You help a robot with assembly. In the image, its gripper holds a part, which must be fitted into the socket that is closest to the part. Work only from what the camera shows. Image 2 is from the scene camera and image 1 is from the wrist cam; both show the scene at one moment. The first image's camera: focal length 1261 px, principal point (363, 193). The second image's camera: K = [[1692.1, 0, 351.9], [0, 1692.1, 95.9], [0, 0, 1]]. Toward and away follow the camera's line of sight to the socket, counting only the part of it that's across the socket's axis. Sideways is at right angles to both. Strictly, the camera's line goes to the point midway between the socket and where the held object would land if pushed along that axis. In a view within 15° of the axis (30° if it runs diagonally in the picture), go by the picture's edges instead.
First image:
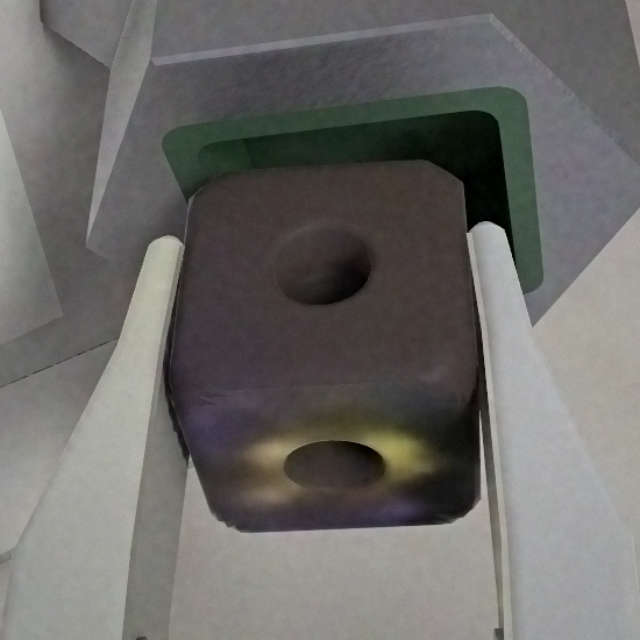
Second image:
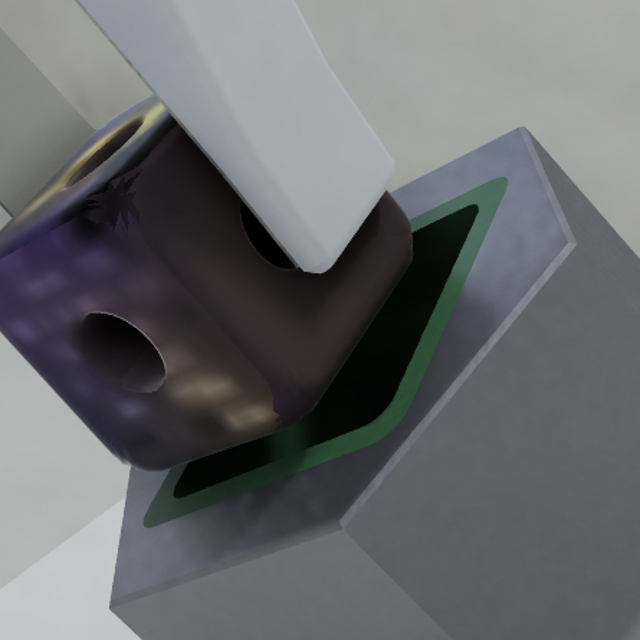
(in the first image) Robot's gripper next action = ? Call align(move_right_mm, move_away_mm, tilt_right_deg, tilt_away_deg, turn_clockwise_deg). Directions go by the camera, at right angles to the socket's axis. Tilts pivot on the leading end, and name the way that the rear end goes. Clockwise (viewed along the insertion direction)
align(4.1, -3.1, 1, 4, -5)

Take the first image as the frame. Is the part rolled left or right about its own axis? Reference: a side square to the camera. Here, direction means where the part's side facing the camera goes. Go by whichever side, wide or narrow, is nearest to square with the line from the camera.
Left
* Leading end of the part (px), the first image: (336, 242)
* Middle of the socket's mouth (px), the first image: (366, 218)
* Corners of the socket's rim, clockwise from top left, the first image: (190, 144), (496, 107), (518, 281), (260, 308)
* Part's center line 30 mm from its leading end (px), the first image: (334, 436)
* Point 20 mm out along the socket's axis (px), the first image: (370, 346)
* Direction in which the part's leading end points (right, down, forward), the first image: [-0.01, -0.74, 0.67]
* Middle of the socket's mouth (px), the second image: (327, 349)
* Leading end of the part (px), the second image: (285, 363)
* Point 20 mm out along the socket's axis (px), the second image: (217, 234)
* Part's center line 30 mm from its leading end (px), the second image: (126, 180)
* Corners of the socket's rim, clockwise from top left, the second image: (282, 294), (485, 197), (384, 418), (165, 504)
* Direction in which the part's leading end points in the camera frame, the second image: [0.62, 0.76, 0.21]
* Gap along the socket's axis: 1.8 mm
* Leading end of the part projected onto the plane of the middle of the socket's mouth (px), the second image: (295, 373)
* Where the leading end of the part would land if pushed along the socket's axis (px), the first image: (336, 232)
